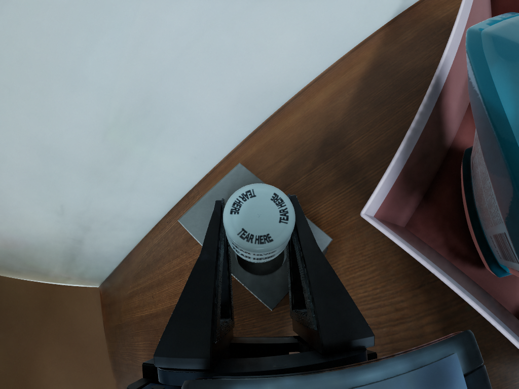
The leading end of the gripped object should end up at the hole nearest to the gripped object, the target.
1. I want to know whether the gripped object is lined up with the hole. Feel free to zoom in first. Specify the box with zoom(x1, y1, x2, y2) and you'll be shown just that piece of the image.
zoom(180, 180, 310, 310)
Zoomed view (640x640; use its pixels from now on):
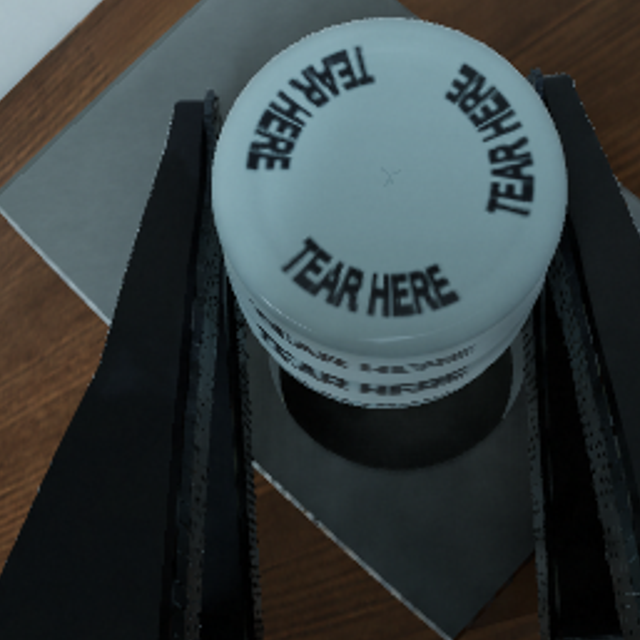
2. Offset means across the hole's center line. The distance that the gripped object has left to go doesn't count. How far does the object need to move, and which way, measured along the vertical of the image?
3 mm toward the bottom
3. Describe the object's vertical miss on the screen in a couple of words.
Too far up
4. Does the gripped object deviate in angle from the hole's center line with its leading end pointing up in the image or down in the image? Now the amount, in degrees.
1.0° up
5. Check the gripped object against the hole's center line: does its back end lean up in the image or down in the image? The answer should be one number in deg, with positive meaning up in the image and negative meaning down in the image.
-1.0
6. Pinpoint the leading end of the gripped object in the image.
[384, 267]
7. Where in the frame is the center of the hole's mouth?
[398, 340]
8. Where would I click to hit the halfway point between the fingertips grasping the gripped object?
[377, 94]
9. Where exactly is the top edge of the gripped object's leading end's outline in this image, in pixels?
[385, 132]
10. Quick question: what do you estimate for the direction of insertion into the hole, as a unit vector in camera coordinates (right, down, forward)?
[-0.01, 0.41, 0.91]
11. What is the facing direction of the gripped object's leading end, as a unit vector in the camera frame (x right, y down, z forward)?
[-0.02, 0.39, 0.92]
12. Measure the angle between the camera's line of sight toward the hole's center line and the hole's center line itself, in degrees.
11.6
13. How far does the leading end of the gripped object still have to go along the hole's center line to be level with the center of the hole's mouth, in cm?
Can't tell exactly when looking along the axis: about 2.3 to 4 cm. A look from the side would settle it.
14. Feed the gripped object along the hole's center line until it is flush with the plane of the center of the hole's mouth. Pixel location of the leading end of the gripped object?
[384, 319]
